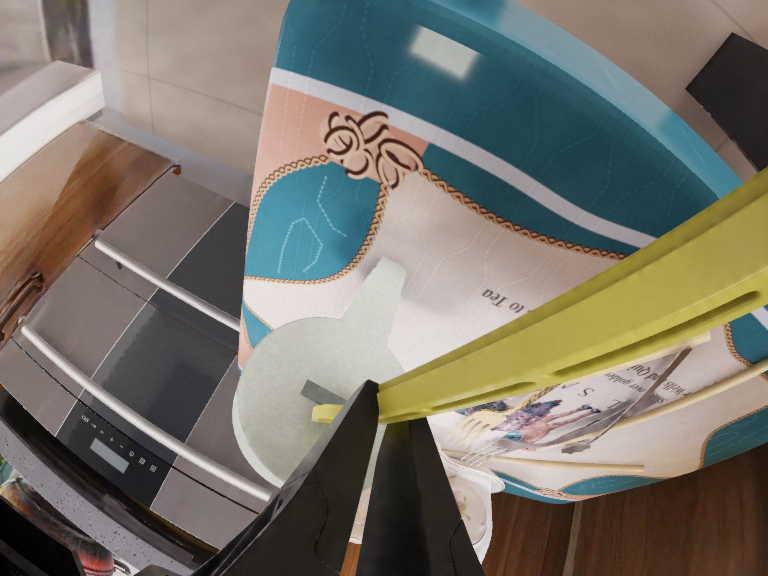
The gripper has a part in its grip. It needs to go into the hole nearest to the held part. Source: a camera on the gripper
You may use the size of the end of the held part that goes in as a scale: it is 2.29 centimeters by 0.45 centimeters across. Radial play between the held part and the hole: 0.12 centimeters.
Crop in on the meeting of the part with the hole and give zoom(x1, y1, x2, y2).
zoom(230, 260, 470, 500)
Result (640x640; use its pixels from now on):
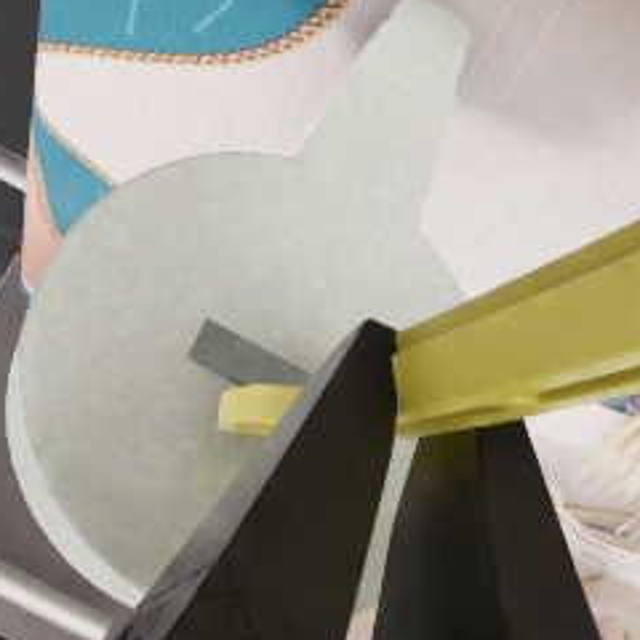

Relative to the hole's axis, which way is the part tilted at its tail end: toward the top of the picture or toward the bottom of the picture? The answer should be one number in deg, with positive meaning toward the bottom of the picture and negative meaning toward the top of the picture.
+6

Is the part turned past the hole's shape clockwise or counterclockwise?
counterclockwise

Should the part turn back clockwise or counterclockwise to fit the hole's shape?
clockwise

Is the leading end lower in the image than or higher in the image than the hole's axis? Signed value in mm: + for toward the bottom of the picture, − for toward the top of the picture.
+7.1

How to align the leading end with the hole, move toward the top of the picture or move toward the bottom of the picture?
Up

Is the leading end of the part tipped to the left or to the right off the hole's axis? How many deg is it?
Right, 2°

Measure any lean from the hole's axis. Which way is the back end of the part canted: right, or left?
It's canted left.

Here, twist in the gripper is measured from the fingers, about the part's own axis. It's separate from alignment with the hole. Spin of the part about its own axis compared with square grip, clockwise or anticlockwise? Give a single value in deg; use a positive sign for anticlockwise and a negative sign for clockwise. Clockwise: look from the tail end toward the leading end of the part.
+14

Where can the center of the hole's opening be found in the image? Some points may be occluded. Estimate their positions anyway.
[273, 378]

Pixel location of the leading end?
[287, 425]

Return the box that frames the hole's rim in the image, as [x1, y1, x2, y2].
[186, 317, 357, 438]

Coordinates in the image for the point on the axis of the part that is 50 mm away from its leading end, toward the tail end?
[429, 384]

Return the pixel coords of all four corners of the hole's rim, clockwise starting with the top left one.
[206, 317], [357, 397], [340, 438], [186, 357]

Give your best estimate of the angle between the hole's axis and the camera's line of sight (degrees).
22°

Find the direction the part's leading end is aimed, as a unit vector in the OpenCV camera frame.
[-0.38, 0.39, 0.84]

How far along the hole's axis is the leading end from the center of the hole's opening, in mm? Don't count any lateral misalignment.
2.2 mm

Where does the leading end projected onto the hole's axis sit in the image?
[278, 375]

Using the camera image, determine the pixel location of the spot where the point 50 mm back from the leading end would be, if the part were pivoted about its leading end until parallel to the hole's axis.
[448, 331]

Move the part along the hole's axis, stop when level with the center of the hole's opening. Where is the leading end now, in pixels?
[283, 427]
